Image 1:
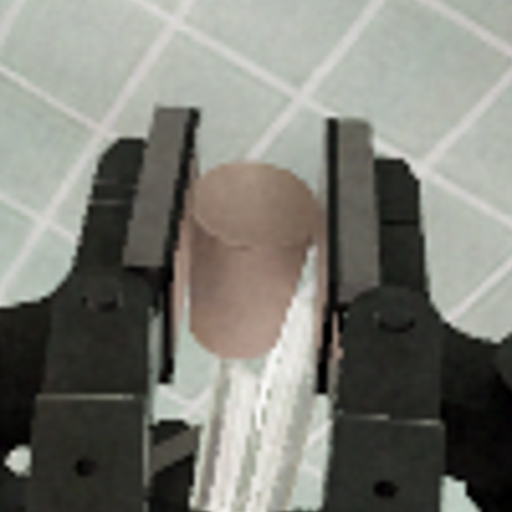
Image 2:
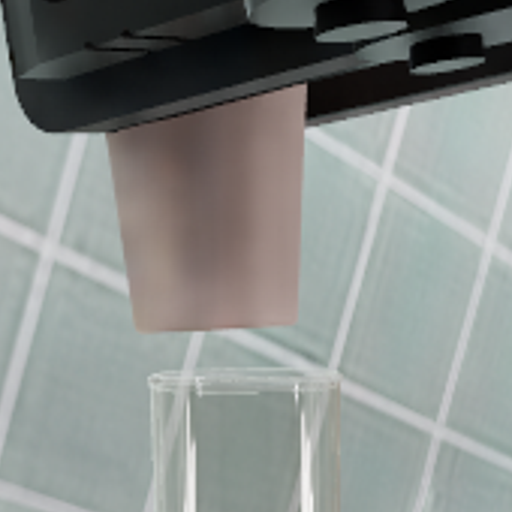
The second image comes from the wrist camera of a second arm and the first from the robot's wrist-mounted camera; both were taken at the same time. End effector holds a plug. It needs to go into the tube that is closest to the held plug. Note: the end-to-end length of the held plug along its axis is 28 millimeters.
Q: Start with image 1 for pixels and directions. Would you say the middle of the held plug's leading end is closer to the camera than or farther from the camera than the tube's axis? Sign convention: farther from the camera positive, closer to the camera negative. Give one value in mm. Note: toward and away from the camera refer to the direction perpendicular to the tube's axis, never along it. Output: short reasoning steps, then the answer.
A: Image 1: leading end at (235, 326), tube at (276, 336)
Image 2: leading end at (216, 330), tube at (245, 373)
Let g be the gap along the axis, d the offset away from image 1's camera, and s the offset to the right in image 1
s ≈ -6.8 mm
In image 1 it looks 0.2 mm out along the axis: 0.64 g + 0.77 d + 0.02 s = 0.2
In image 2 it looks 4.1 mm out along the axis: 1.0 g + 0.04 d + 0.04 s = 4.1
Solving: g = 4.5 mm, d = -3.3 mm
=> -3.3

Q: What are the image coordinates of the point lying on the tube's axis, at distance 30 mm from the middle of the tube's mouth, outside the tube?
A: (302, 211)

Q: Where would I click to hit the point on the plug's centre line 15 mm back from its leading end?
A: (245, 261)

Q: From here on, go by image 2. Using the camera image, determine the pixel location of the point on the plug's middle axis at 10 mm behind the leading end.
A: (210, 219)

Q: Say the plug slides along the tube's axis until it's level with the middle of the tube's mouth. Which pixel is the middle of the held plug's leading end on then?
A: (217, 378)

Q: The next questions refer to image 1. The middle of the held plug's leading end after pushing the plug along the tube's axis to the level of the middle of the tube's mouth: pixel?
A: (232, 343)

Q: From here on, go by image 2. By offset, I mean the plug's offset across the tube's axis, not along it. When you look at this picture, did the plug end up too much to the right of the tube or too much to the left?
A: left
